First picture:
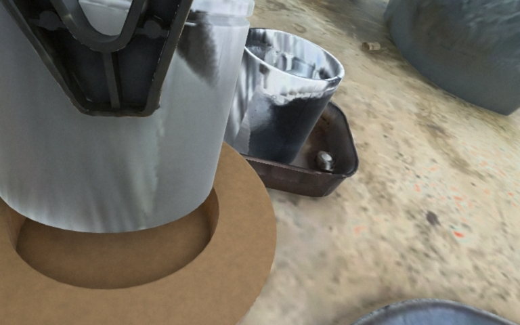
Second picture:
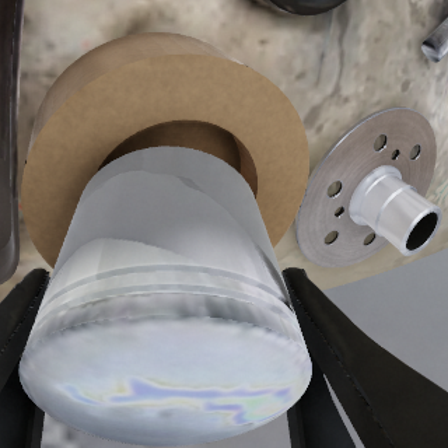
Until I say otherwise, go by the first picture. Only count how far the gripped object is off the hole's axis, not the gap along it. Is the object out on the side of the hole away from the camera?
Yes
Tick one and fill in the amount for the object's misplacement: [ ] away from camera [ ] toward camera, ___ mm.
Away from camera, 5.6 mm
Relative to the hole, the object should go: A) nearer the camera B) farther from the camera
A
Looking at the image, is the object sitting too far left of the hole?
Yes
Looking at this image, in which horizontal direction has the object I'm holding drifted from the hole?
To the left.
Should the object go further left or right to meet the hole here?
right
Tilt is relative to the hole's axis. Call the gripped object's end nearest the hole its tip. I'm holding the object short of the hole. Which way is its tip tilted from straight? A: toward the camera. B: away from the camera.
A
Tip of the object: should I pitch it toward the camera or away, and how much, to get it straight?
Away, 12°
